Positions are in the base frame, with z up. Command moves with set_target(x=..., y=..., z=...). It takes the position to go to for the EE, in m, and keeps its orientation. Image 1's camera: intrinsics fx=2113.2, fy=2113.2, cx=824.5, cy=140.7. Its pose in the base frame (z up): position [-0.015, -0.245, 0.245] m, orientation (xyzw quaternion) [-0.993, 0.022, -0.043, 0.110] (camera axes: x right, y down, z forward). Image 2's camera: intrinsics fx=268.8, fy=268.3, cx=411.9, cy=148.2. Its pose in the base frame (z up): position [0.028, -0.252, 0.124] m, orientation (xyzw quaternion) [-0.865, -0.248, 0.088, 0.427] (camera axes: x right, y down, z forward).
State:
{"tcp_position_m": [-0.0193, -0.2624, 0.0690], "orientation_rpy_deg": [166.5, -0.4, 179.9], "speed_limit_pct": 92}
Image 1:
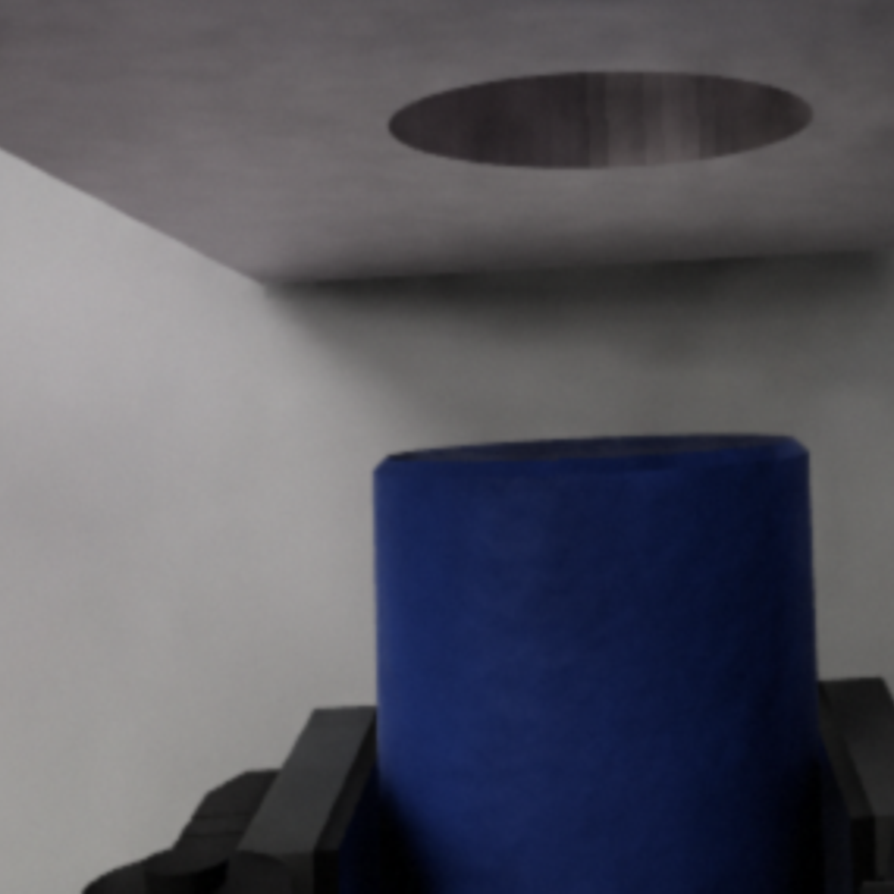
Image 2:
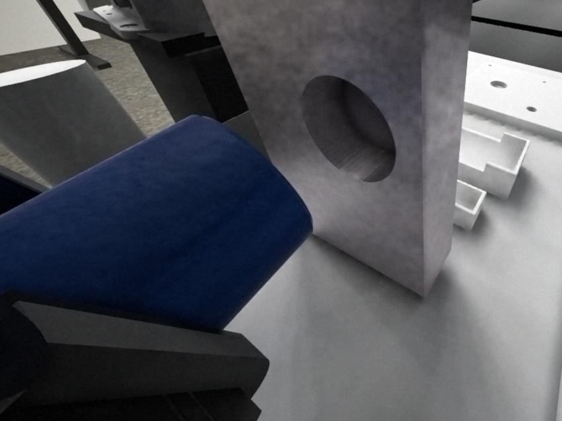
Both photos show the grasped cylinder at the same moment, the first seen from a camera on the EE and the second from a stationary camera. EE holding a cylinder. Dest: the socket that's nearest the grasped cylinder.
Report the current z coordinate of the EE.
0.0690 m
